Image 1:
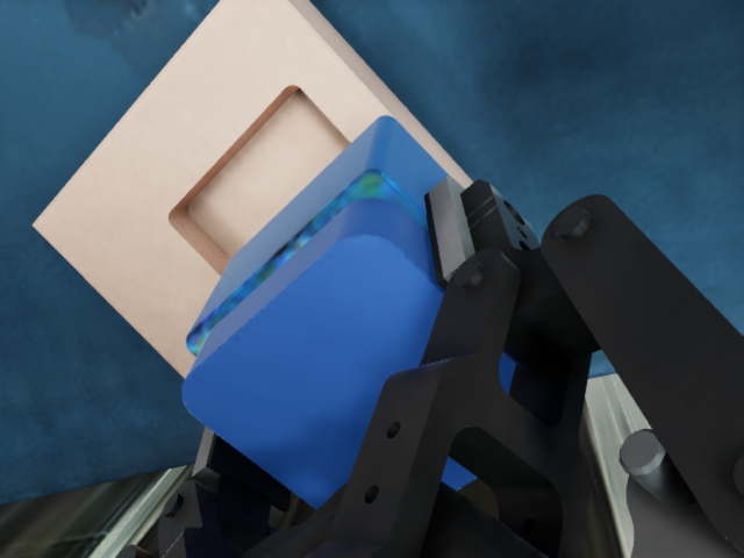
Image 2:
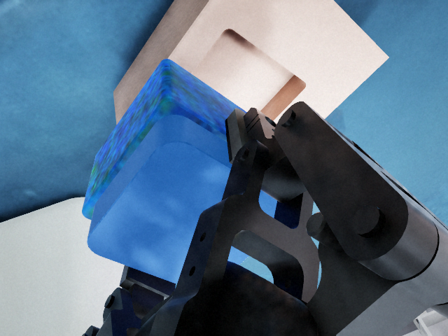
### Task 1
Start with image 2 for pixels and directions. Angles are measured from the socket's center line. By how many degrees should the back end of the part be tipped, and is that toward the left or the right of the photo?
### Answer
4°, toward the right.
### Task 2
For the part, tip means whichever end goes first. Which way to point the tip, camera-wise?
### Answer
Toward the camera.
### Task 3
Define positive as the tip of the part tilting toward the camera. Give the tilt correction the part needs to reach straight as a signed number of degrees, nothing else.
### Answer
12
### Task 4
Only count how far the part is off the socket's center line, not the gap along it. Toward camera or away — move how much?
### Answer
10 mm away from the camera.
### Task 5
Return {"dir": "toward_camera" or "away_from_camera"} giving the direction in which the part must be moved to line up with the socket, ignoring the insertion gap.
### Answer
{"dir": "away_from_camera"}
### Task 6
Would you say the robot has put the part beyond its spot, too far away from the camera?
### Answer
No
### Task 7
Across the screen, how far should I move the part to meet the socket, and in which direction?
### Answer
33 mm to the right
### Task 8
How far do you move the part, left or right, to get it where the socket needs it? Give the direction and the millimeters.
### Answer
33 mm right
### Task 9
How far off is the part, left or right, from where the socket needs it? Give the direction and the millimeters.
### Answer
33 mm left
